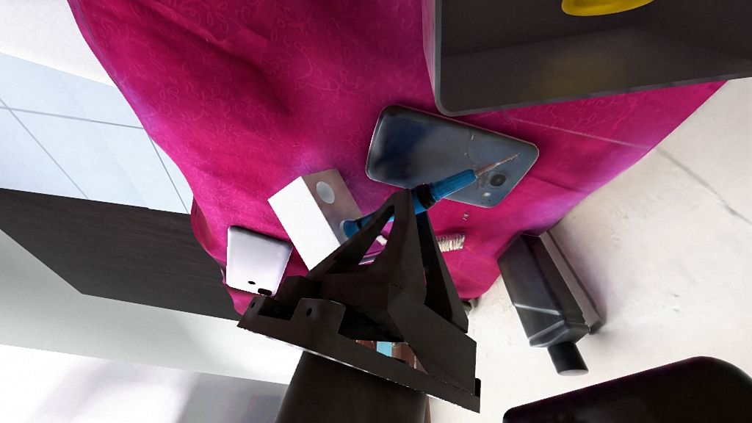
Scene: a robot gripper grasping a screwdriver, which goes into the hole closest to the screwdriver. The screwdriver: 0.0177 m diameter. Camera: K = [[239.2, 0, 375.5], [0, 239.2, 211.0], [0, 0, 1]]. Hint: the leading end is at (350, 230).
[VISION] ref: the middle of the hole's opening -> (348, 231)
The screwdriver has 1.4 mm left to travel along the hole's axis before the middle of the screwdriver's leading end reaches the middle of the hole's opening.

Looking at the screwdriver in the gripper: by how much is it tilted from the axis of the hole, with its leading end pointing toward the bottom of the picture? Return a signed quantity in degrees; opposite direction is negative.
-1

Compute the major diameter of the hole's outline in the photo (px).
24 px

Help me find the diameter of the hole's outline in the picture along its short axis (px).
14 px

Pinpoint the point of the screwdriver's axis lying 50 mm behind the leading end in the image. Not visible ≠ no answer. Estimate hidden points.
(405, 205)

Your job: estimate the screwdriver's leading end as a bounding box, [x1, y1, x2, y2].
[342, 219, 358, 241]

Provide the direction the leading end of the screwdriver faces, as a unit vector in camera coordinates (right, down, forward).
[-0.79, 0.37, 0.49]

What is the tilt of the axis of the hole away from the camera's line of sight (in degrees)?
54 deg

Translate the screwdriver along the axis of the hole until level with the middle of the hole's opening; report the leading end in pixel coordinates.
(349, 231)
